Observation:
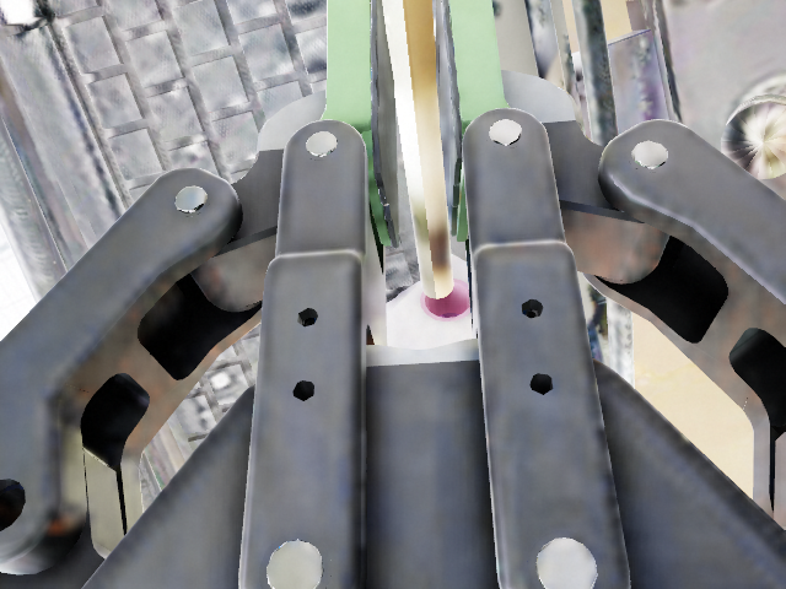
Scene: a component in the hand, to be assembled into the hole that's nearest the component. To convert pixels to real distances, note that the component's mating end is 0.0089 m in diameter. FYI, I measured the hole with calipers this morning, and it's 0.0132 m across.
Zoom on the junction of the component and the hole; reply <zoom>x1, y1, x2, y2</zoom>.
<zoom>360, 200, 530, 370</zoom>
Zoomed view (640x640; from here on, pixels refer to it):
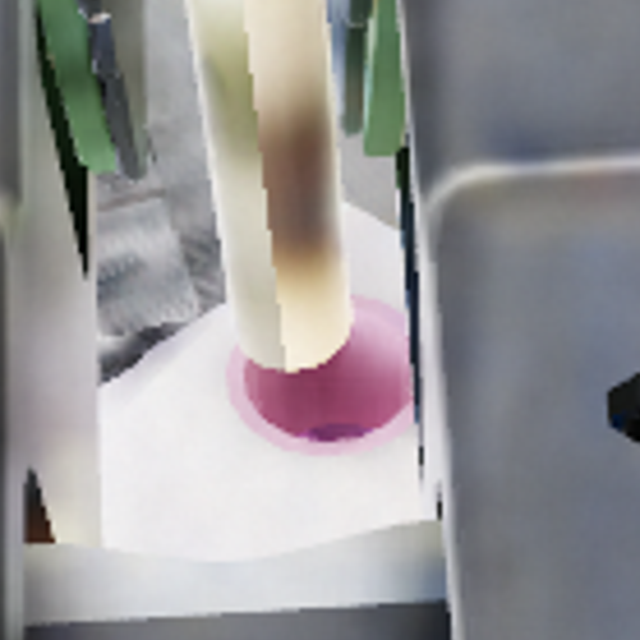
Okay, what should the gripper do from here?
Tilt the component's back end 4 degrees farther from the camera, pivoting on its leading end. Shift the component 2 mm right. Then guide it straight in.
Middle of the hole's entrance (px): (330, 372)
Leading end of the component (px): (292, 322)
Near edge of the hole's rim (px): (337, 442)
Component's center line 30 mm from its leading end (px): (263, 49)
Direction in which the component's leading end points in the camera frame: [0.11, 0.58, 0.80]
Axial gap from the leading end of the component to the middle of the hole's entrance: 6 mm
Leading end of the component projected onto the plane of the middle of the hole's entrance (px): (297, 374)
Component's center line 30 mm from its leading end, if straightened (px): (262, 29)
